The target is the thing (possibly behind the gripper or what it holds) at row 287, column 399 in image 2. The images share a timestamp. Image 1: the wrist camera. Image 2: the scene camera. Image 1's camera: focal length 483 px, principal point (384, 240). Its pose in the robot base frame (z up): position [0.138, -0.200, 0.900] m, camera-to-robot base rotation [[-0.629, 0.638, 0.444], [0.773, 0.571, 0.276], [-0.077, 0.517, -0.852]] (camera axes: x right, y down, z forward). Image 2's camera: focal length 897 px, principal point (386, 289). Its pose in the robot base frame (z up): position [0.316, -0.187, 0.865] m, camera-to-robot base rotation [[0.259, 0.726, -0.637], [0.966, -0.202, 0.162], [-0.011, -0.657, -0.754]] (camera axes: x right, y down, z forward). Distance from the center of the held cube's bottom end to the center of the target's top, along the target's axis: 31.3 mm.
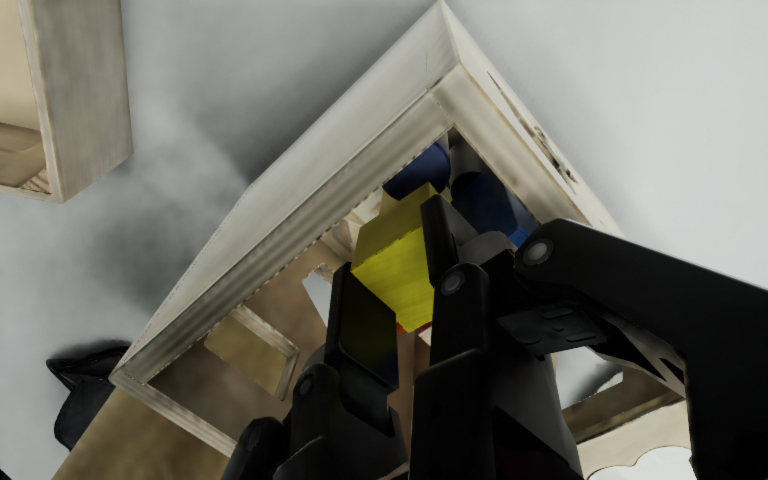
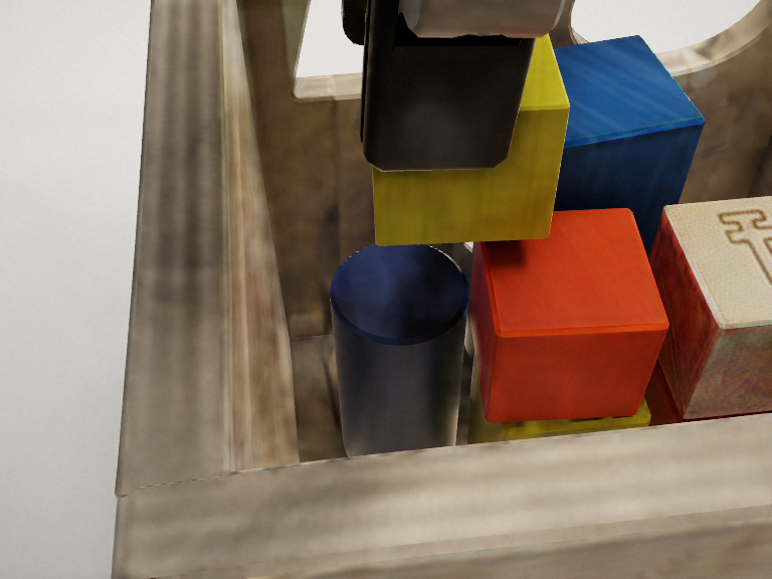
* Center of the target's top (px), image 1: (413, 172)
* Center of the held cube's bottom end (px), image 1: (418, 235)
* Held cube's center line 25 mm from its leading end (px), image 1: (418, 276)
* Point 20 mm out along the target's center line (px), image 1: (412, 194)
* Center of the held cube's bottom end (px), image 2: (454, 187)
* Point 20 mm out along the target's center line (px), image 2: (399, 218)
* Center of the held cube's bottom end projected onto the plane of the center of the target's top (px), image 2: (447, 300)
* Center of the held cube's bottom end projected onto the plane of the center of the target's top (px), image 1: (419, 195)

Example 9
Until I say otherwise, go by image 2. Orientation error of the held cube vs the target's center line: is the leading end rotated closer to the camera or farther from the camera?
Closer

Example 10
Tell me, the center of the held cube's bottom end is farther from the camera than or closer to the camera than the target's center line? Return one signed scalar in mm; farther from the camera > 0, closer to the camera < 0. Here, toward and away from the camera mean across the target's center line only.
-3

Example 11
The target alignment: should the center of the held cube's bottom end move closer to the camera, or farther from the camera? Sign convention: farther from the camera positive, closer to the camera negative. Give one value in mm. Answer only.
3

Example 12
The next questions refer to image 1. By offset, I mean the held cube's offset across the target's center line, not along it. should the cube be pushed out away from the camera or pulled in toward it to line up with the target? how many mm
pulled in toward the camera, 10 mm

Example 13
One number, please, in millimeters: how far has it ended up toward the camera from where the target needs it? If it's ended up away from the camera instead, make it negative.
-10 mm
